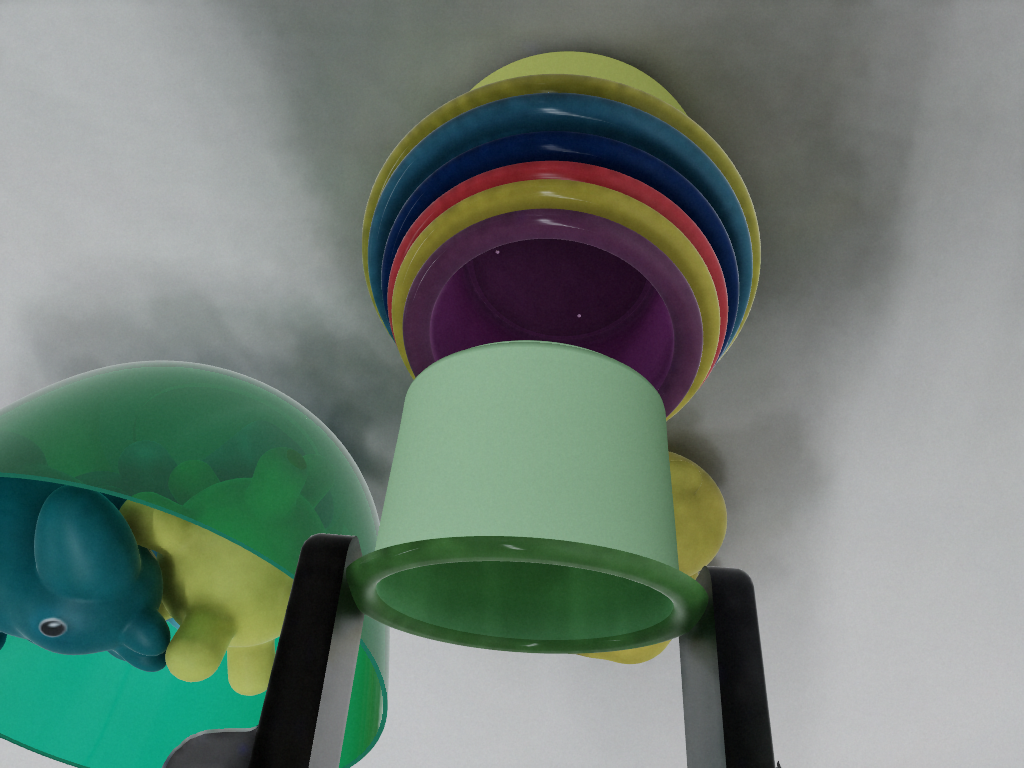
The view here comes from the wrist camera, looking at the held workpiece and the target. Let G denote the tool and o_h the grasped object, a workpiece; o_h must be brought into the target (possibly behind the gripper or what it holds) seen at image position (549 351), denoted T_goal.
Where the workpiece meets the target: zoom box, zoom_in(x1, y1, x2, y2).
zoom_in(160, 10, 790, 640)
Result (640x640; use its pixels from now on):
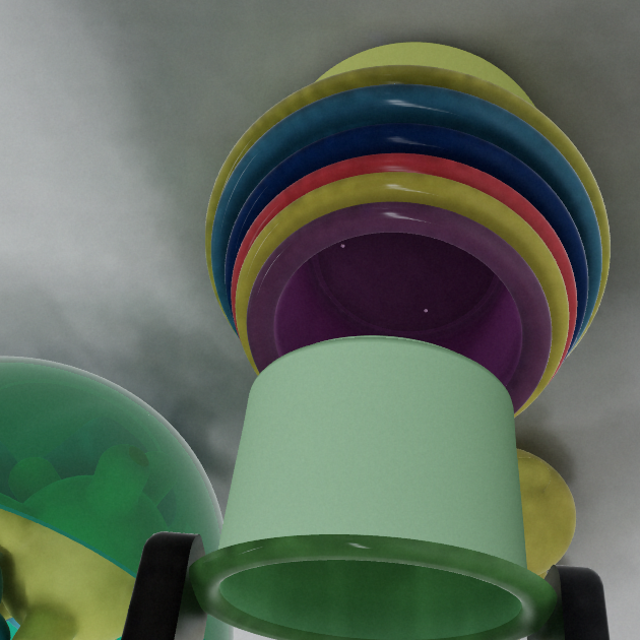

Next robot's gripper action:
Tilt the workpiece's rear end 4° left and 20° to the near side, pivoting on its leading end. Move the workpiece 1.4 mm right and 3.7 mm to the far side. Then guide it straight in.

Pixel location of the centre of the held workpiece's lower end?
(380, 399)

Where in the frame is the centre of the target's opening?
(395, 346)

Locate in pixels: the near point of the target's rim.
(410, 233)

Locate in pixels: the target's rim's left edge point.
(268, 330)

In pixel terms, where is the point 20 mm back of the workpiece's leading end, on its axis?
(374, 508)

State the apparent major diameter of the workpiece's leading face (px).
250

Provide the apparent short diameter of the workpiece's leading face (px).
123

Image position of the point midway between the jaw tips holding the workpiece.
(371, 552)

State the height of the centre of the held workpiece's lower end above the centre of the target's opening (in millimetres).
20.4

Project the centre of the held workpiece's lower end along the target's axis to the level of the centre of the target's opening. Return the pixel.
(390, 330)

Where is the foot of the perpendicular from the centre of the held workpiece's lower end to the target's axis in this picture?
(387, 416)

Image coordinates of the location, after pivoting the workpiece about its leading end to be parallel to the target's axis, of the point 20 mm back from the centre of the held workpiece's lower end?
(369, 483)
